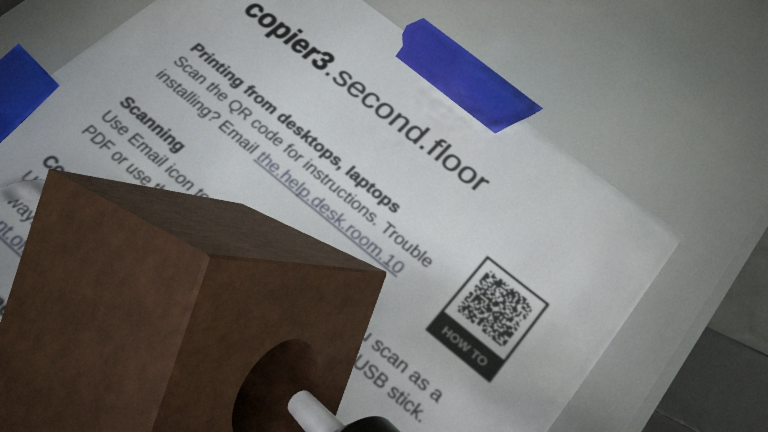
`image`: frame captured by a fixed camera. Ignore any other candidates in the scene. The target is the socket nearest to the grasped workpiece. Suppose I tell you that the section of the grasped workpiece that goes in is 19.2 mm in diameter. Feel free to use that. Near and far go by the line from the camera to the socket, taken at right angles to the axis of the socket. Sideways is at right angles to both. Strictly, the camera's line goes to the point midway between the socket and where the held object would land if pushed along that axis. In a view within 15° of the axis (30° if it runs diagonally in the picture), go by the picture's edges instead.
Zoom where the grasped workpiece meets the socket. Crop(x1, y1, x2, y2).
crop(170, 232, 370, 432)
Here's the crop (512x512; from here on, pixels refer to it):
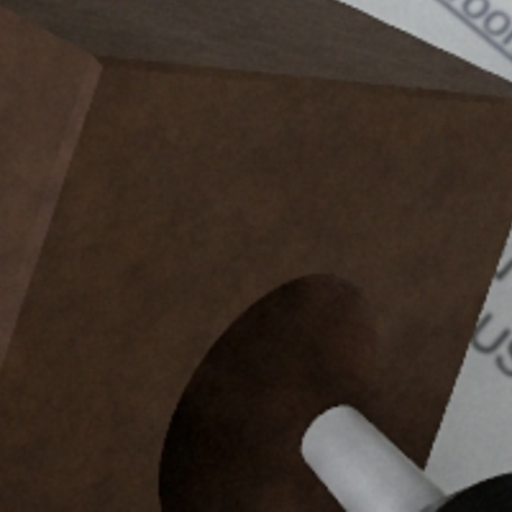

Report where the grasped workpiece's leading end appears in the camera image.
[328, 432]

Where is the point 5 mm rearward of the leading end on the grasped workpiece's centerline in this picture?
[364, 471]

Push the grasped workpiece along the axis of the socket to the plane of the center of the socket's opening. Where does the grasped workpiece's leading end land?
[318, 426]

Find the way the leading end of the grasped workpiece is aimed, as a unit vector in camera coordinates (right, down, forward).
[-0.62, -0.44, 0.65]

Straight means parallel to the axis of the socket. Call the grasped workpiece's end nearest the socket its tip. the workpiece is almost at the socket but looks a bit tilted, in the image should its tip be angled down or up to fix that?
its tip should be angled down.

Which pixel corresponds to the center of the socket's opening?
[273, 412]

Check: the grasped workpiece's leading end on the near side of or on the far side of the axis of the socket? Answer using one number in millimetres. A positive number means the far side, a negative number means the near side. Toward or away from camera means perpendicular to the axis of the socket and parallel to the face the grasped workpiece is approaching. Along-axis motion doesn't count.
+6.3

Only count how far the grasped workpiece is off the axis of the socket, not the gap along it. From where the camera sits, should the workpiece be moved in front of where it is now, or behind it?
in front

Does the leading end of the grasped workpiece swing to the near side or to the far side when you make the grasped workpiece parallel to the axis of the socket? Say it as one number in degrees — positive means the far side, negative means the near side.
-5

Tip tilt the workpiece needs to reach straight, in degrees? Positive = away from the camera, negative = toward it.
-5°

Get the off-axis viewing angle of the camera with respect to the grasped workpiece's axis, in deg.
53°

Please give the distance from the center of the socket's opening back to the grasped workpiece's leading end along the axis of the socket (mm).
1.1 mm
